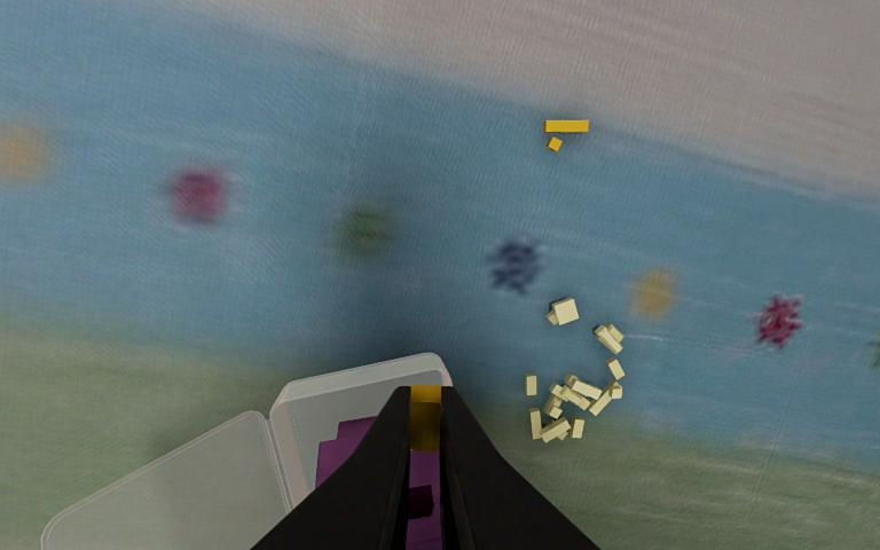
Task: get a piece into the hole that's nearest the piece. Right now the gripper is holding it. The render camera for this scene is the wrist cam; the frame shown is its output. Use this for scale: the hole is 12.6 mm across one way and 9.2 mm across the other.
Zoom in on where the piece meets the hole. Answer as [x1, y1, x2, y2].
[290, 300, 540, 550]
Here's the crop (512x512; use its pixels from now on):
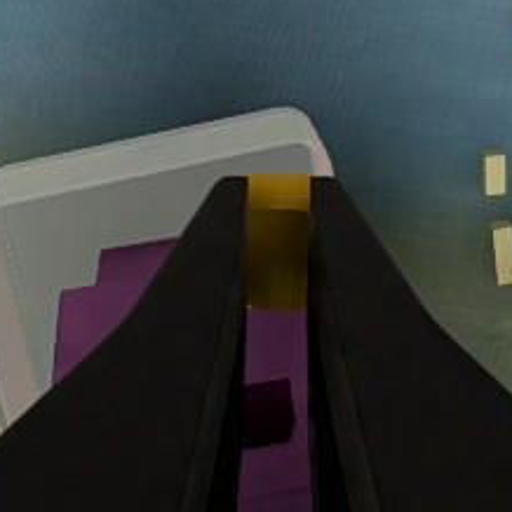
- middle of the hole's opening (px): (244, 416)
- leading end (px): (277, 297)
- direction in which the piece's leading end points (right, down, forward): [-0.03, 0.88, 0.48]
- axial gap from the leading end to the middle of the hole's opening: 23.1 mm
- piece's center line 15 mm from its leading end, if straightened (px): (264, 199)
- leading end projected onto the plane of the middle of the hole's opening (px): (294, 427)
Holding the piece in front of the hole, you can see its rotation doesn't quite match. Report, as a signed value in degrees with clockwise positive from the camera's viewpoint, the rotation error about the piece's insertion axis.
+8 degrees
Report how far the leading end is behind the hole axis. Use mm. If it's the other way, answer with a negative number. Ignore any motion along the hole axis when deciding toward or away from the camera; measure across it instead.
-3.0
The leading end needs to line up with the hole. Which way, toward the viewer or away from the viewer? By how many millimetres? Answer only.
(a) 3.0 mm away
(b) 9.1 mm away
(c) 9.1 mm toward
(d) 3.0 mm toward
a
